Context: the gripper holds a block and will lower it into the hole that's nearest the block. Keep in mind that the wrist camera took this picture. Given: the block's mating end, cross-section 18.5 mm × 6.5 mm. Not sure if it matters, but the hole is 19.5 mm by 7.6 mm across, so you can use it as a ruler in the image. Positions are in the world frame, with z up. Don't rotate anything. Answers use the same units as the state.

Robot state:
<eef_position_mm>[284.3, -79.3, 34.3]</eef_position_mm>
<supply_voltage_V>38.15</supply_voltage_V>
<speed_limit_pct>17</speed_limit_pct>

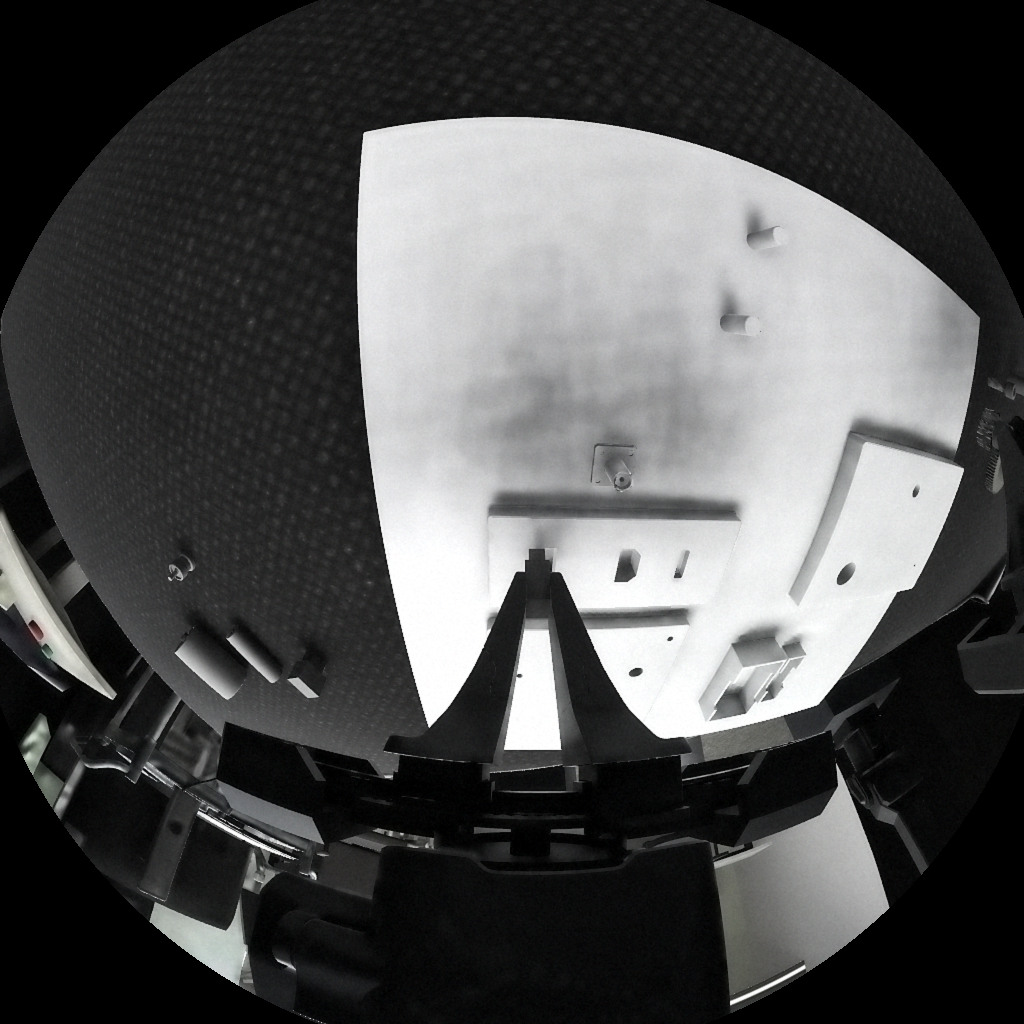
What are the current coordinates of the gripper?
[284.3, -79.3, 34.3]
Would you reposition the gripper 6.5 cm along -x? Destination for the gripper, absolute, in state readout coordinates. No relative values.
[219.3, -79.3, 34.3]
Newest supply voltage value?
38.15 V
